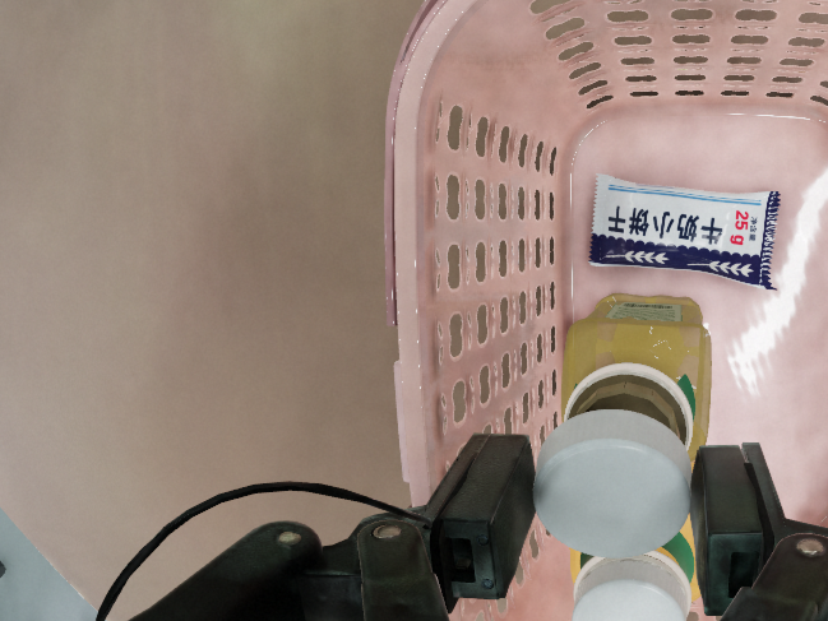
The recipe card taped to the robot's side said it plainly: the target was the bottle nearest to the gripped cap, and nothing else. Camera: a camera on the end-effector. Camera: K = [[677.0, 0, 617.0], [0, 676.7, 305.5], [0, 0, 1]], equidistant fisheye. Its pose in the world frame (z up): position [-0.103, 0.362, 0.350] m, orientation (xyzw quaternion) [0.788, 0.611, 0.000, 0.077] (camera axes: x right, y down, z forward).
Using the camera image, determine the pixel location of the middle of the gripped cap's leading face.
[614, 472]
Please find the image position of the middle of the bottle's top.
[623, 441]
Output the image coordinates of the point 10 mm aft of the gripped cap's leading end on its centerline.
[611, 498]
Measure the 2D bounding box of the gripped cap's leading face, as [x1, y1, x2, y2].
[537, 408, 691, 527]
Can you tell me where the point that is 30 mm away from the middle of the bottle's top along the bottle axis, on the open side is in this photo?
[614, 478]
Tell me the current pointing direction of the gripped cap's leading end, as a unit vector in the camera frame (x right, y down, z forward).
[0.05, -0.42, 0.91]
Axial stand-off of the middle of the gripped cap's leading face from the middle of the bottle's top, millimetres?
34 mm
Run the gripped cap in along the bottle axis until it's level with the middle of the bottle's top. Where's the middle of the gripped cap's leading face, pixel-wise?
[625, 431]
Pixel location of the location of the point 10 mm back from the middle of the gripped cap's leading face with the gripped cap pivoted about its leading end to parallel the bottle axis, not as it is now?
[609, 487]
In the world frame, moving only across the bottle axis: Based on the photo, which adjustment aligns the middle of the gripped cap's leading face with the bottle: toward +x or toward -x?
+x
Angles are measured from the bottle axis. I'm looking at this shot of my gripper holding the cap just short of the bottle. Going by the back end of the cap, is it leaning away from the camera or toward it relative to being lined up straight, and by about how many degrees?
Away from the camera, 17°
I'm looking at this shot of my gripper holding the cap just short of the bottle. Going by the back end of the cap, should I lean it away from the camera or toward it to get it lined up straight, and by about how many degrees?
Toward the camera, 17°
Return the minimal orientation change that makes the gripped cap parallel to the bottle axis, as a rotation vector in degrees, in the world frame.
[-2, -18, 0]
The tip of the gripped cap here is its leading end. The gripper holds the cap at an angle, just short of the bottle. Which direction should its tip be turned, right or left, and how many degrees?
Right, 7 degrees
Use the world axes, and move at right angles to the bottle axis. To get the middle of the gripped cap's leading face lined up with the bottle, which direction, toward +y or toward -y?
-y
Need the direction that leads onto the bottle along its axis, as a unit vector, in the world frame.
[0.00, 0.00, -1.00]
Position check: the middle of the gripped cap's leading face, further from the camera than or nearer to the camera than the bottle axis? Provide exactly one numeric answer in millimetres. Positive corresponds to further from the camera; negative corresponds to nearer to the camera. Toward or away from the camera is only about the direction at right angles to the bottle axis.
-3
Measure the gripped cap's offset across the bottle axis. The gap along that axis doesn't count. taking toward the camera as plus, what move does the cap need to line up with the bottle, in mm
-3 mm
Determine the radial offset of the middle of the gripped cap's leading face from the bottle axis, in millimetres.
3
